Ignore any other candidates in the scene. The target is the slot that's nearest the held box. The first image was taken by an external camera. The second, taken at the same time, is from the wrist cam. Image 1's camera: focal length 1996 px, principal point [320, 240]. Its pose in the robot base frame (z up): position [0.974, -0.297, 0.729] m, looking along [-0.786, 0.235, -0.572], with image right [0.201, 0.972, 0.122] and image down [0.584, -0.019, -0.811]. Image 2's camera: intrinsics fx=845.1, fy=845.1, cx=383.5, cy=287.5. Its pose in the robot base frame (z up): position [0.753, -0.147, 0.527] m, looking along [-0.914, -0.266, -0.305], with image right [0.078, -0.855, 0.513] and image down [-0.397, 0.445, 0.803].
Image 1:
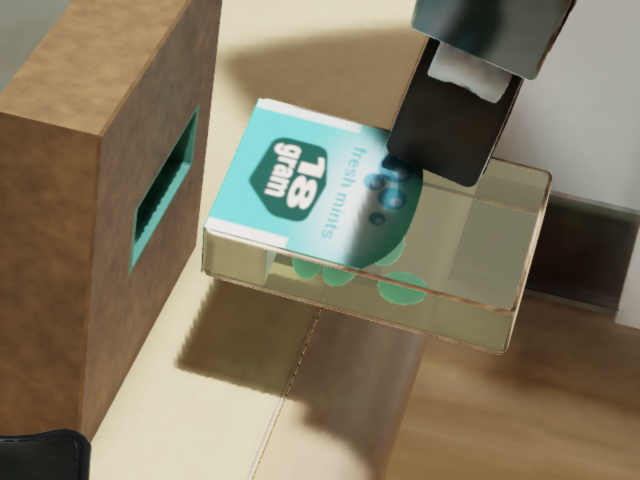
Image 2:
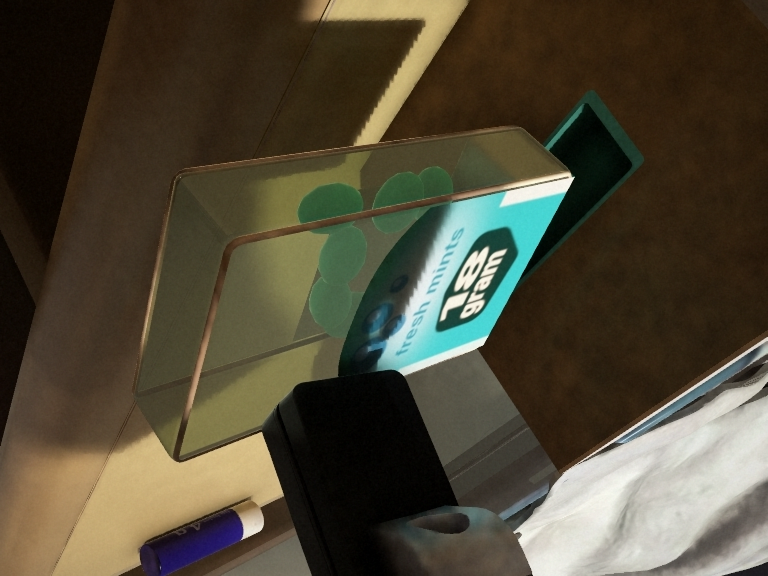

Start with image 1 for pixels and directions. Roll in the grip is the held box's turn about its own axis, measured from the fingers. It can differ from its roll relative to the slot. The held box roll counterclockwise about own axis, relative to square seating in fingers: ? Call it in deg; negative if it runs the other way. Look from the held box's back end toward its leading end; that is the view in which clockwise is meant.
16
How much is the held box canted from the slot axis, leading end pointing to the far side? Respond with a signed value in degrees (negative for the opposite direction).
0
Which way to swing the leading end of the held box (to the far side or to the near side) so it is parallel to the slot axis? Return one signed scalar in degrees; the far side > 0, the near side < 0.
0
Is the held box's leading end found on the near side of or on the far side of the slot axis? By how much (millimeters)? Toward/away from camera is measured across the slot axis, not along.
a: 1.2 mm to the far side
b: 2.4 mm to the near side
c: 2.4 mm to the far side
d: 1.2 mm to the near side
d
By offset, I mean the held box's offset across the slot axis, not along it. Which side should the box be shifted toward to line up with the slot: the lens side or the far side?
the far side
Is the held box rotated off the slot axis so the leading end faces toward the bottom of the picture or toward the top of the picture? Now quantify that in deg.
1° up
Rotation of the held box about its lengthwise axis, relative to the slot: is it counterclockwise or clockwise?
counterclockwise
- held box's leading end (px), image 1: [230, 183]
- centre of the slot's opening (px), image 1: [165, 186]
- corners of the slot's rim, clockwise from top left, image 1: [196, 110], [190, 165], [131, 268], [136, 210]
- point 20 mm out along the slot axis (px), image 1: [250, 207]
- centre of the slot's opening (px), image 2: [540, 207]
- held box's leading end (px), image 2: [500, 241]
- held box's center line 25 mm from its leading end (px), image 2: [403, 269]
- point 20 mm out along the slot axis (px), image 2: [472, 226]
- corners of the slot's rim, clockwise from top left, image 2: [585, 100], [635, 163], [501, 298], [463, 242]
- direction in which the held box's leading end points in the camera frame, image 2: [0.74, -0.22, 0.64]
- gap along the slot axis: 14.5 mm
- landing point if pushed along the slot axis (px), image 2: [547, 227]
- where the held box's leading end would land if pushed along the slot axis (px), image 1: [168, 168]
